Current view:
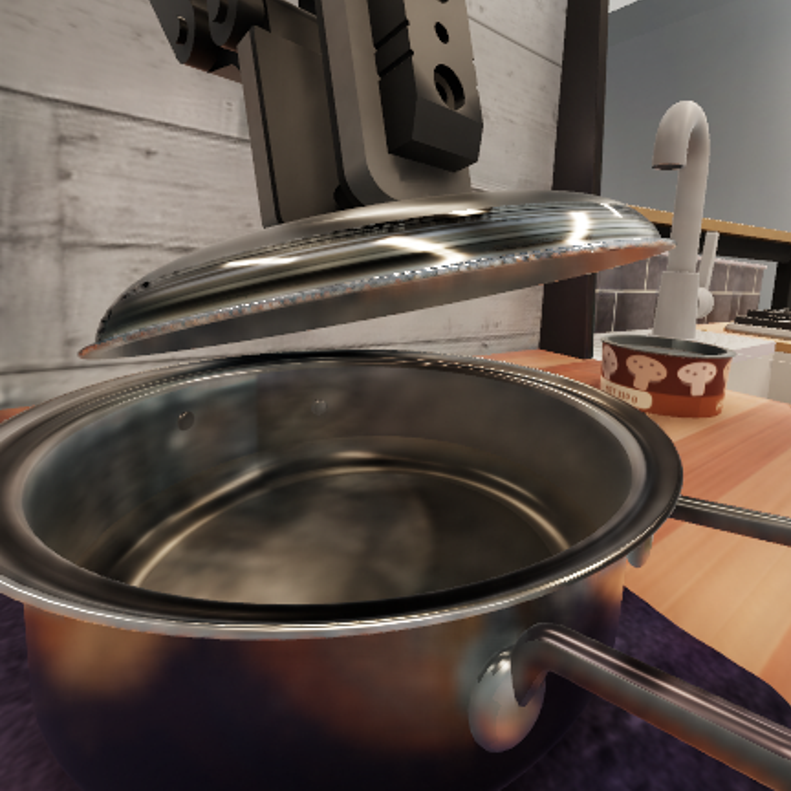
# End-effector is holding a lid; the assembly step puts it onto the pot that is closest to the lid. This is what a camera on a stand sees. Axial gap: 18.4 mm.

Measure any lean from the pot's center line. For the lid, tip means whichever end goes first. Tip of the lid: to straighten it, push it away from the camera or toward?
Away
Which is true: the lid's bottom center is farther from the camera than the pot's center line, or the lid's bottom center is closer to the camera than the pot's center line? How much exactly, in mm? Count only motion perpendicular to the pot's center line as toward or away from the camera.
Farther, 4.7 mm
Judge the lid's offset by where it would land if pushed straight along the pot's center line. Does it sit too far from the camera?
Yes.
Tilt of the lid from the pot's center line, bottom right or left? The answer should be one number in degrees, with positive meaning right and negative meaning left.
13.5
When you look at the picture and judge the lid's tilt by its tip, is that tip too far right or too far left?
The tip is too far right.
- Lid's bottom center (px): (405, 306)
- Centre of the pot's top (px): (370, 413)
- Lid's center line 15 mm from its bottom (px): (389, 225)
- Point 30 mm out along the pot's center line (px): (377, 238)
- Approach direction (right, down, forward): [-0.06, 0.99, 0.12]
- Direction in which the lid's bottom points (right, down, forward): [0.19, 0.98, 0.02]
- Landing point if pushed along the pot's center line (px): (401, 405)
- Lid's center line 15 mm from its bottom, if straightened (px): (409, 222)
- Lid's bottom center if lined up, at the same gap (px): (374, 307)
